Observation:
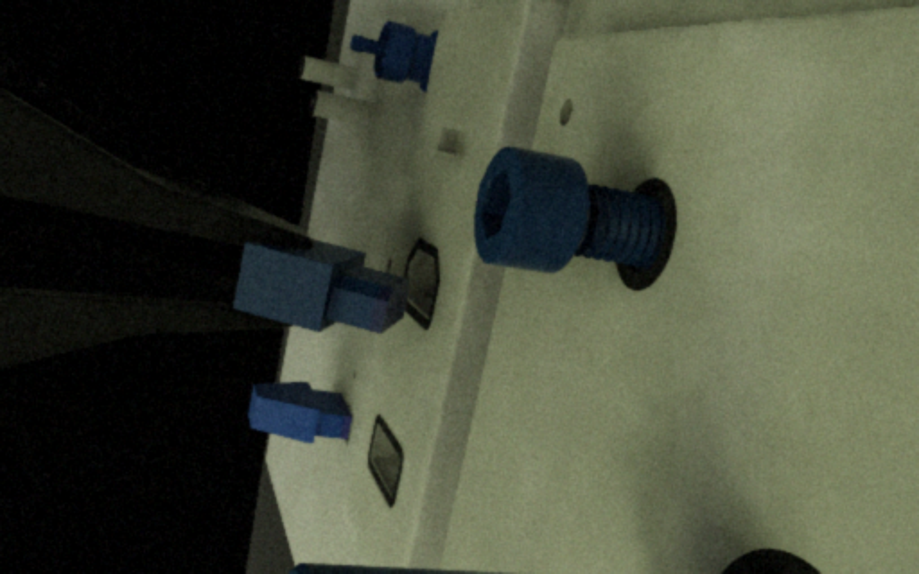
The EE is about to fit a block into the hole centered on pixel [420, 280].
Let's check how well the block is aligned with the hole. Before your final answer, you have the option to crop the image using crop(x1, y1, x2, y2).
crop(230, 180, 540, 490)
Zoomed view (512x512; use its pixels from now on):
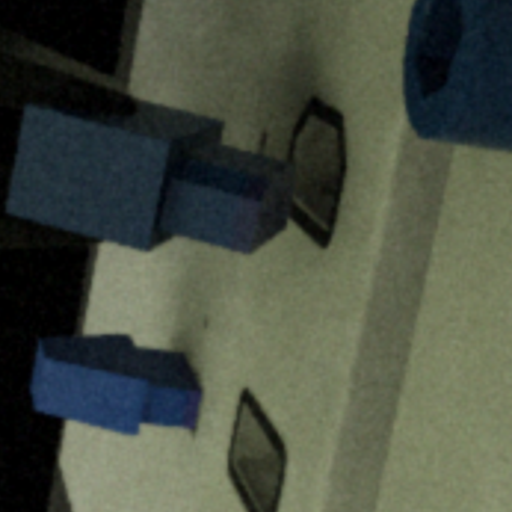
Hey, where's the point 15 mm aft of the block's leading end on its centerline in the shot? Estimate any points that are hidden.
(149, 172)
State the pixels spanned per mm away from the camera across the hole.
2.5
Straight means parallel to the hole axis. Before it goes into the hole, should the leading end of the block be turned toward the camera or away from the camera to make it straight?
away
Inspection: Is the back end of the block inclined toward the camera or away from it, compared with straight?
The back end is inclined 27.4° away from the camera.
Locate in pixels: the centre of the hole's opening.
(314, 167)
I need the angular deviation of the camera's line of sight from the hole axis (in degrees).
72.9
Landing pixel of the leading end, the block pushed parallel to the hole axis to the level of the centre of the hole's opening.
(339, 215)
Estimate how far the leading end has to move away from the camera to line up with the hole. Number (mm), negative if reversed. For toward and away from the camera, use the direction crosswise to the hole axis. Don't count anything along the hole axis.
12.1
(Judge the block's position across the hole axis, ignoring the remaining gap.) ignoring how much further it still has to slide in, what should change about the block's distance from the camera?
make it farther
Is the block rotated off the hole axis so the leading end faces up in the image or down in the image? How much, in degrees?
6.1° down
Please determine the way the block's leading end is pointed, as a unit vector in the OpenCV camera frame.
[0.96, 0.25, -0.14]
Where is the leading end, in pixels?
(276, 206)
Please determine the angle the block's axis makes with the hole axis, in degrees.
28.0
